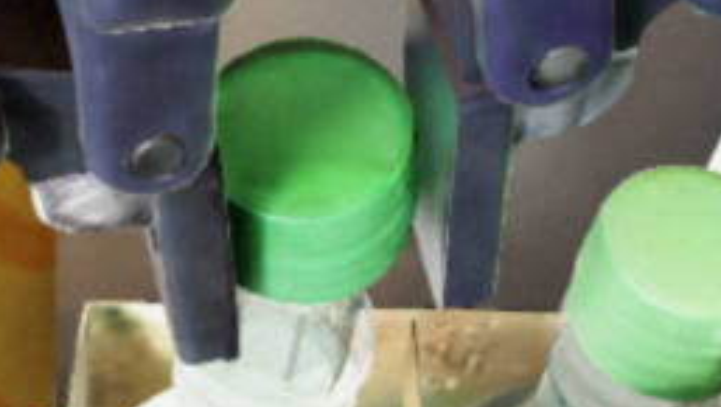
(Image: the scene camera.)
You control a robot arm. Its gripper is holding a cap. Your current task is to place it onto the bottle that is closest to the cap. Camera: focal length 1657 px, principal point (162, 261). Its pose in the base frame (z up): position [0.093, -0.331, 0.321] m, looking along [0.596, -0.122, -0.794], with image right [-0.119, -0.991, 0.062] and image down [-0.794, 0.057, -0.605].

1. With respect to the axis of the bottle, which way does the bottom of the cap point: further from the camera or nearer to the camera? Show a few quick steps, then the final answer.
Bottom at (303, 212)
10 mm back along its center line: (302, 163)
If it were straight, that would be at (315, 156)
The difference has a component of 9.0 px nearer to the camera
At about 6.77 px/mm, that's 9.0 / 6.77 = 1.3 mm
Its rear end leans asin(1.3 / 10) = 7° that way, so its bottom points further from the camera
Answer: further
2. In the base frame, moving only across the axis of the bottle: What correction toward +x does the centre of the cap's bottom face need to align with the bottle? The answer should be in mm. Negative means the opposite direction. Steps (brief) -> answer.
Move to the right ≈ -0.6 mm, along [-0.32, -0.95, 0.00]
Move further from the camera ≈ 0.0 mm, along [0.95, -0.32, 0.00]
x: -0.6 × -0.32 + 0.0 × 0.95 = 0.2 mm
Answer: 0.2
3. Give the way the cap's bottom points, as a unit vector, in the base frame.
[0.09, -0.16, -0.98]
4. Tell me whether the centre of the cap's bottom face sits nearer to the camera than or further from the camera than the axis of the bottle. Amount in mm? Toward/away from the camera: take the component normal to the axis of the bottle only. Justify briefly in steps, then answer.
Bottom at (303, 212), bottle at (290, 250)
Gap along the axis ≈ 7.4 mm
Pushed straight on, it lands at (295, 251)
Its miss has a component of 0.1 px nearer to the camera
Scale that way ≈ 6.56 px/mm
Offset = 0.1 / 6.56 = 0.0 mm
Answer: 0.0 mm
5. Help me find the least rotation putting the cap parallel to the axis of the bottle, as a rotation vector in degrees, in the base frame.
[9, 5, 0]
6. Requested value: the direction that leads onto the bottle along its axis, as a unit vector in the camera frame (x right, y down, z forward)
[-0.06, 0.61, 0.79]
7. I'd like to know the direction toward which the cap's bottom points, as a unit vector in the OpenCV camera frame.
[0.08, 0.52, 0.85]
